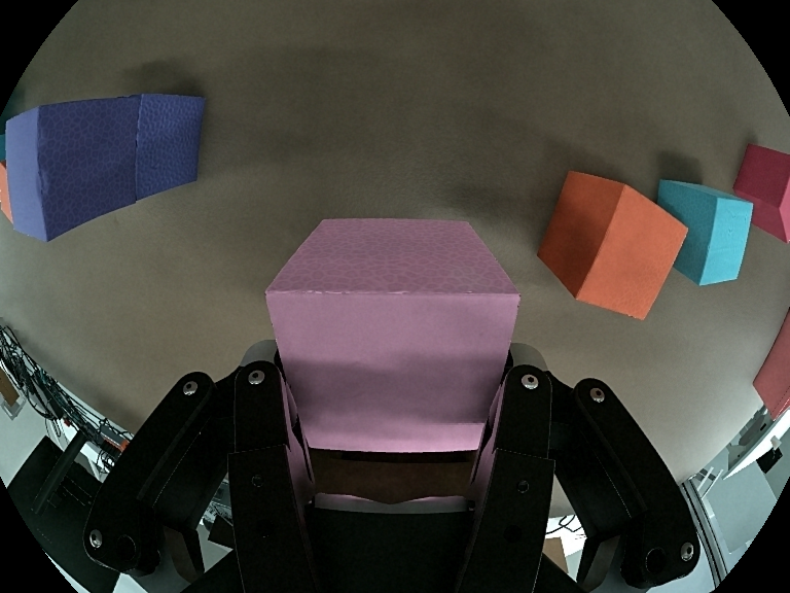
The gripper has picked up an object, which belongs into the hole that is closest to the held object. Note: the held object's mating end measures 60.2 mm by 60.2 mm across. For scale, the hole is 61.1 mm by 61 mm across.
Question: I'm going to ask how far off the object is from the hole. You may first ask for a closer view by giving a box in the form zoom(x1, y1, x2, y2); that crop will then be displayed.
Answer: zoom(160, 163, 590, 593)
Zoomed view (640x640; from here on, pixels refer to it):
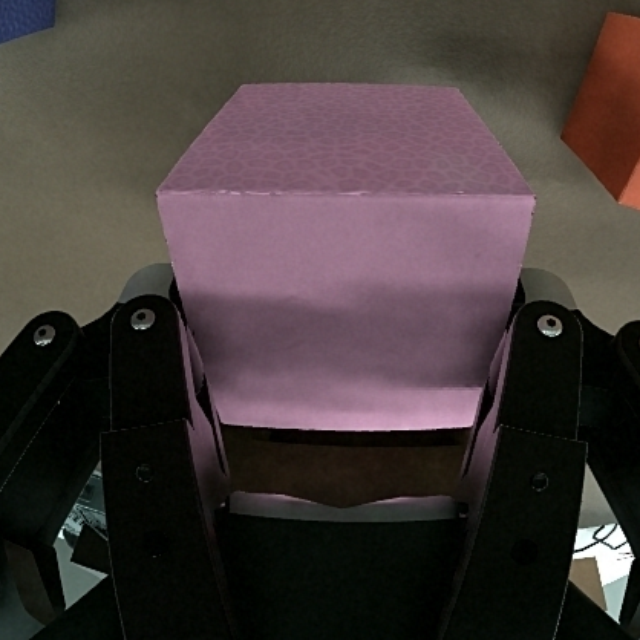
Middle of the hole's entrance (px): (365, 363)
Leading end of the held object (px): (348, 341)
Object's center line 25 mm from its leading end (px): (349, 272)
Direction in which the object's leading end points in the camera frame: [-0.01, 0.86, 0.51]
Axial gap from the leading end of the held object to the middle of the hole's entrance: 17 mm
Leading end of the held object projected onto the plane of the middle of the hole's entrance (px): (348, 378)
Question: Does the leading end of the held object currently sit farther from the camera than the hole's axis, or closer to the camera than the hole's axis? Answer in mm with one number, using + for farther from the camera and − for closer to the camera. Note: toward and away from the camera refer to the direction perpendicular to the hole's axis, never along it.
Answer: -6
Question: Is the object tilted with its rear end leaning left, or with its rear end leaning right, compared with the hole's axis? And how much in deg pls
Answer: 1° right
